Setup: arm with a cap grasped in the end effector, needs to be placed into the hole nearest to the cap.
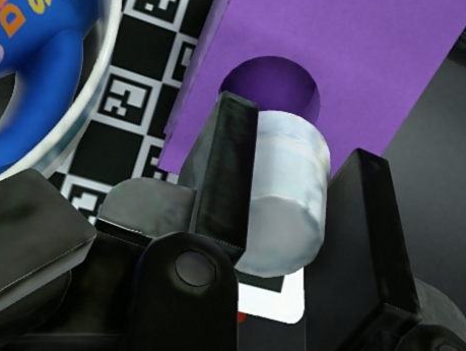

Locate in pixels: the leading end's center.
(270, 161)
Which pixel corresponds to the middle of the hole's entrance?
(268, 105)
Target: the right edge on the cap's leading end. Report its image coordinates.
(330, 161)
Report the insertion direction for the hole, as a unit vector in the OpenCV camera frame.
[-0.01, -0.50, 0.87]
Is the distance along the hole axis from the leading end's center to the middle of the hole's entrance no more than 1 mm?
No
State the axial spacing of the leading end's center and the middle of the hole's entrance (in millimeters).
33
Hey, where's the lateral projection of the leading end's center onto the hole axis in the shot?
(269, 175)
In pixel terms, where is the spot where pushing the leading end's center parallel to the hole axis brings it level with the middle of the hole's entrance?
(269, 93)
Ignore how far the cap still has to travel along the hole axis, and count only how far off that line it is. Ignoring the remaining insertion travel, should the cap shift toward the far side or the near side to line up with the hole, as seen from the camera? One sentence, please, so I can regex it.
It should shift toward the far side.
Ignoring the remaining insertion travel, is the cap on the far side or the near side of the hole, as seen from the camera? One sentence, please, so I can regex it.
It is on the near side.
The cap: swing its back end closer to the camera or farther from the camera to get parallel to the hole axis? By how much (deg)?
1.2° closer
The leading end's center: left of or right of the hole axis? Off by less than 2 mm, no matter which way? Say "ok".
ok
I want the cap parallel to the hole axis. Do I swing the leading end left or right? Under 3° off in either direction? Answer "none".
none
